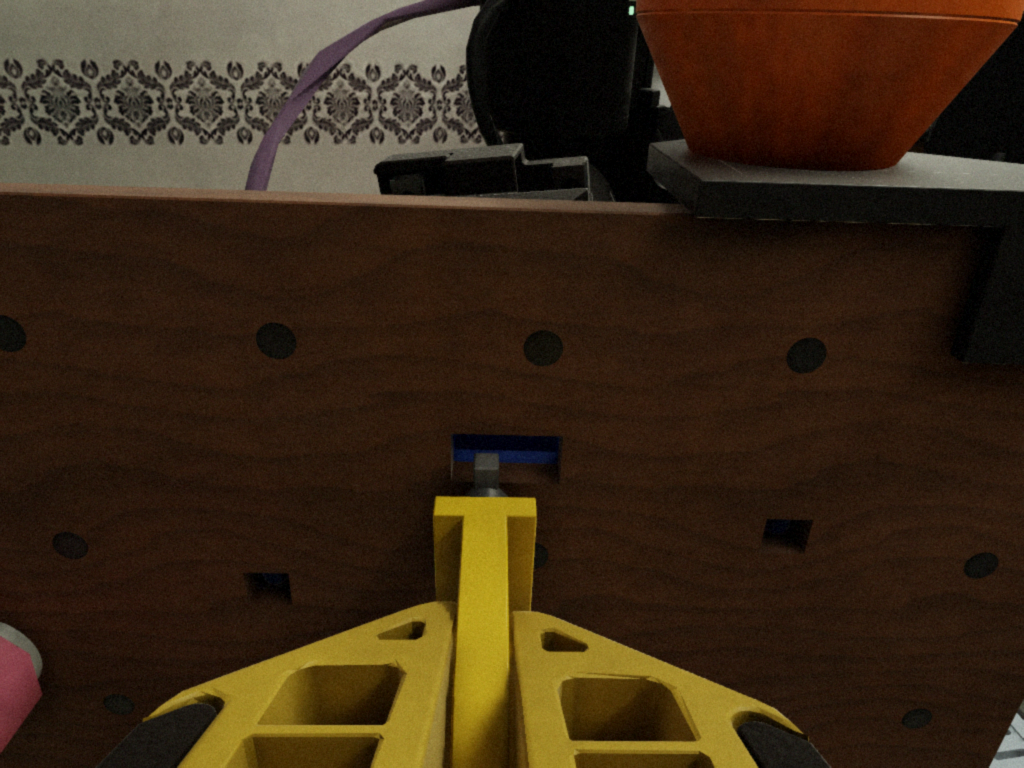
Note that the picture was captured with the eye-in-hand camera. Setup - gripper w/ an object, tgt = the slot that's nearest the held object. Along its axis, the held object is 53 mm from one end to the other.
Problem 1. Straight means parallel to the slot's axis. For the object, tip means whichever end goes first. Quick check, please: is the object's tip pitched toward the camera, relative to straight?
Yes
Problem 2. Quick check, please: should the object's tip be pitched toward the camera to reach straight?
No
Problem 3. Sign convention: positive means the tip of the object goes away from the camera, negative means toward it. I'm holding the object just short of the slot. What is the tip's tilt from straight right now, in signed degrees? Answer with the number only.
-6
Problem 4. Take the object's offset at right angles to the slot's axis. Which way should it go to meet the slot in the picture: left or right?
Right
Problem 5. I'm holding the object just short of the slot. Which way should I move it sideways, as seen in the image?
Right.
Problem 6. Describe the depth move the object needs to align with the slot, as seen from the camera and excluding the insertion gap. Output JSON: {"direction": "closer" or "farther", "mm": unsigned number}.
{"direction": "closer", "mm": 5.3}
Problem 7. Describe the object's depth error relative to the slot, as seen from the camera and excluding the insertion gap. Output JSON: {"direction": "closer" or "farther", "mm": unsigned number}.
{"direction": "farther", "mm": 5.3}
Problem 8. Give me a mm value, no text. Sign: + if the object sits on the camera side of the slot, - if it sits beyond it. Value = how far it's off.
-5.3
